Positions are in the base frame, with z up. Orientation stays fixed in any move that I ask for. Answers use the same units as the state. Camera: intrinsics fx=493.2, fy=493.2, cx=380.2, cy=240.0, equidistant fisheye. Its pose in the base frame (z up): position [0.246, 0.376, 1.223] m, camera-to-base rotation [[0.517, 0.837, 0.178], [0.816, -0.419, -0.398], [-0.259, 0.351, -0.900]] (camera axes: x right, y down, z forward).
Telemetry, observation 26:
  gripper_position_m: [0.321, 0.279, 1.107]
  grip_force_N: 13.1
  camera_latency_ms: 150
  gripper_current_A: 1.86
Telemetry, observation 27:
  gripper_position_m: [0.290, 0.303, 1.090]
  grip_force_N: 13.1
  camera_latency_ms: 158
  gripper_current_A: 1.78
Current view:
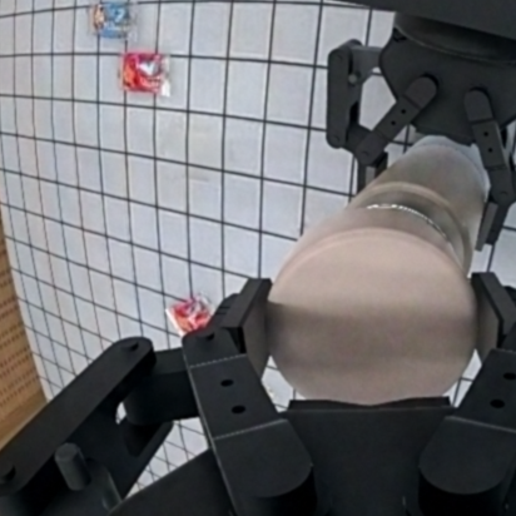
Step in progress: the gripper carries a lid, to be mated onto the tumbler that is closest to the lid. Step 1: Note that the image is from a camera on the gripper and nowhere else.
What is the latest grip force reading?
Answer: 13.1 N

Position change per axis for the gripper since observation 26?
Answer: [-0.031, 0.024, -0.017]

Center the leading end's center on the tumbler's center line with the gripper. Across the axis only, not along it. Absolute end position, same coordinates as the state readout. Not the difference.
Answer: [0.294, 0.297, 1.090]

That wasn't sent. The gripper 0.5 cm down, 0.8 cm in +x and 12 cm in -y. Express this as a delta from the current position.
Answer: [0.008, -0.120, -0.005]
